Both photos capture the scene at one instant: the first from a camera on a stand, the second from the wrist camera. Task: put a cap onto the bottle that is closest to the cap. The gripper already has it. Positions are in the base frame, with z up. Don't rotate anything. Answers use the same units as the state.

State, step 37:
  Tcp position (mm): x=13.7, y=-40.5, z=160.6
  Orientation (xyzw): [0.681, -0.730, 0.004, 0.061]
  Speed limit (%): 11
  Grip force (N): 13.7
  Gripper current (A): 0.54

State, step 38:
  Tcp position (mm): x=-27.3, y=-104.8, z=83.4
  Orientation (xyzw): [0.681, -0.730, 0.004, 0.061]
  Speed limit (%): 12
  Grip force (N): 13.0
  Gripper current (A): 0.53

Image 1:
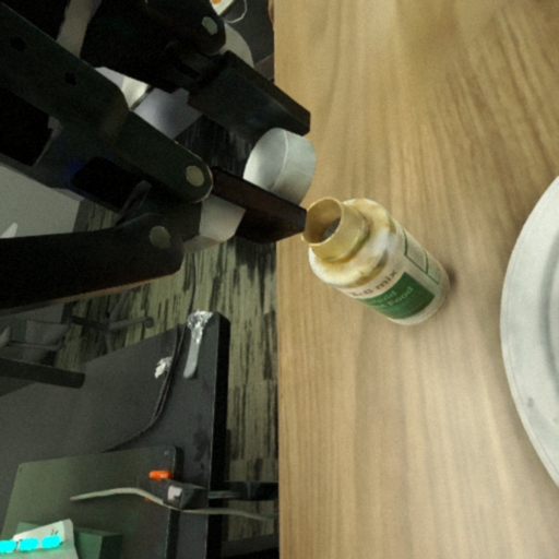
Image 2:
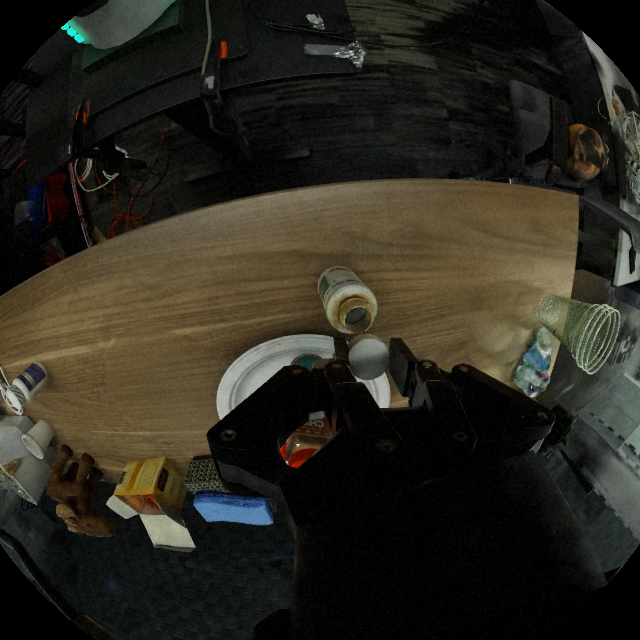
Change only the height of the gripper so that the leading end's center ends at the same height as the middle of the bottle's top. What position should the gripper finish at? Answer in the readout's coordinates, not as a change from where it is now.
x=-27.3, y=-104.8, z=51.7
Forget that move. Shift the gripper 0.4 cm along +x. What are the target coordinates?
x=-23.3, y=-104.8, z=83.4
